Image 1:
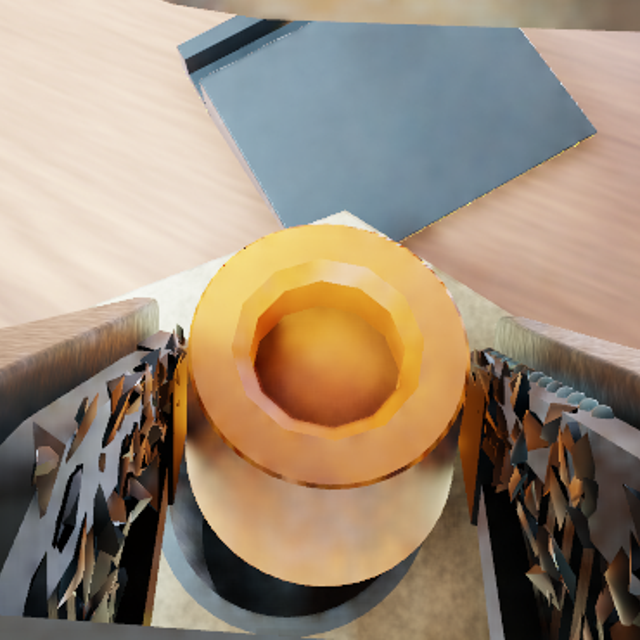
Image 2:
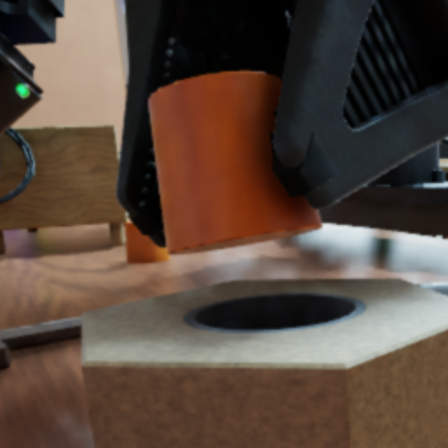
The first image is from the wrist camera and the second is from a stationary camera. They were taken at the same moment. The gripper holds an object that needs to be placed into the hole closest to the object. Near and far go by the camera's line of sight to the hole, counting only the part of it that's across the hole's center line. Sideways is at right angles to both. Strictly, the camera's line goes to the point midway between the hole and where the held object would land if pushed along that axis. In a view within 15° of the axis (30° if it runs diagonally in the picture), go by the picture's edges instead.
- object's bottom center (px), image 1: (318, 443)
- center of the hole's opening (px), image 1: (288, 481)
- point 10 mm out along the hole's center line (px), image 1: (273, 452)
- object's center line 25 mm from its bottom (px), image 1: (326, 357)
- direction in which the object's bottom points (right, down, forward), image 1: [0.04, 0.57, 0.82]
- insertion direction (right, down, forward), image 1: [0.22, 0.61, 0.76]
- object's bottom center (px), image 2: (246, 241)
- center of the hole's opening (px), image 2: (275, 310)
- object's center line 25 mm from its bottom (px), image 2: (219, 108)
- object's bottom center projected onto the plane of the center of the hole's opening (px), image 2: (252, 308)
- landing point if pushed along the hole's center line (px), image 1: (335, 482)
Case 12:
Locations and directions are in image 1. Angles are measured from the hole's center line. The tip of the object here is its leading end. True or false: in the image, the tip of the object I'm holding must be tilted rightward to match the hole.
True
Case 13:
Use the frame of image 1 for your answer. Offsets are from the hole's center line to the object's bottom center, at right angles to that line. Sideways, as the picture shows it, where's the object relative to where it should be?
Too far right
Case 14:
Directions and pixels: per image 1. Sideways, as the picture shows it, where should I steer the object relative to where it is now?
Further left
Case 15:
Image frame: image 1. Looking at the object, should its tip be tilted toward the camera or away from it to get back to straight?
toward
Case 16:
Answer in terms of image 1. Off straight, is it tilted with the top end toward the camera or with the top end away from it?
Top toward
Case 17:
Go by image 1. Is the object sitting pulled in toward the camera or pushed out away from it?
Pulled in toward the camera, 2.8 mm.
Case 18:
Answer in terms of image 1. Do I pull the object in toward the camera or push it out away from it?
Push it out away from the camera, 2.8 mm.
